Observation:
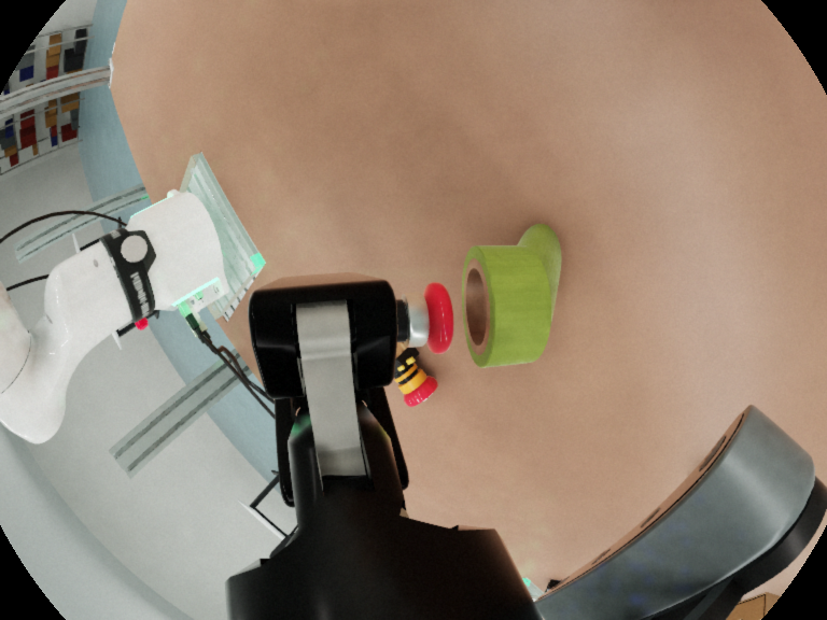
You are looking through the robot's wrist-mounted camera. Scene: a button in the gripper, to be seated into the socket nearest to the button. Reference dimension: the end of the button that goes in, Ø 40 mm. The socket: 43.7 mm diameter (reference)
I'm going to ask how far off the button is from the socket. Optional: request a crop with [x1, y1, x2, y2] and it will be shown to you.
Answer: [370, 240, 540, 410]
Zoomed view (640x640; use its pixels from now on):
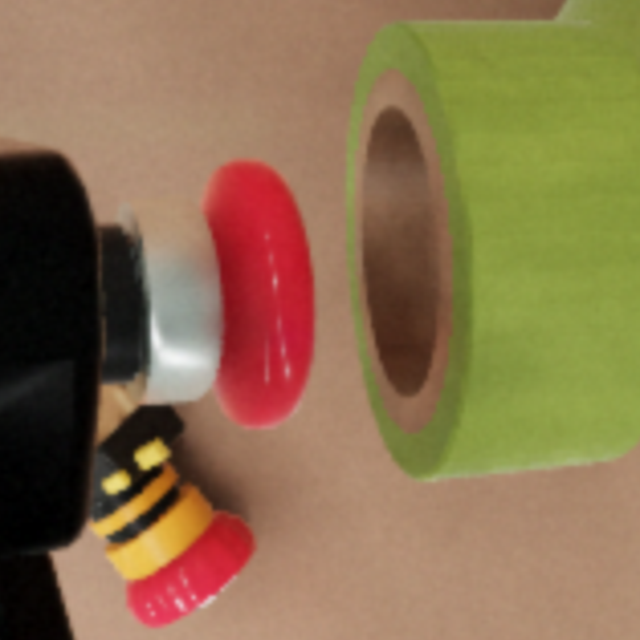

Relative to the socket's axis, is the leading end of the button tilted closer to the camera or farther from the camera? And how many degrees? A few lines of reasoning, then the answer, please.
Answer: If it were straight, the button would be seen about 81° from end-on
It's seen about 72° from end-on
Its tail end leans 81 - 72 = 9° closer to the camera, so its leading end points farther from the camera
Final answer: 9° farther
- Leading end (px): [281, 291]
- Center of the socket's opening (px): [396, 252]
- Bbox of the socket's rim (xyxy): [361, 105, 440, 398]
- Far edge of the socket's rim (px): [362, 256]
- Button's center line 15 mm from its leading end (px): [183, 298]
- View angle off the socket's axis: 75°
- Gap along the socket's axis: 17.1 mm
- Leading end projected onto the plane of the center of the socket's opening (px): [393, 284]
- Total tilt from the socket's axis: 9°
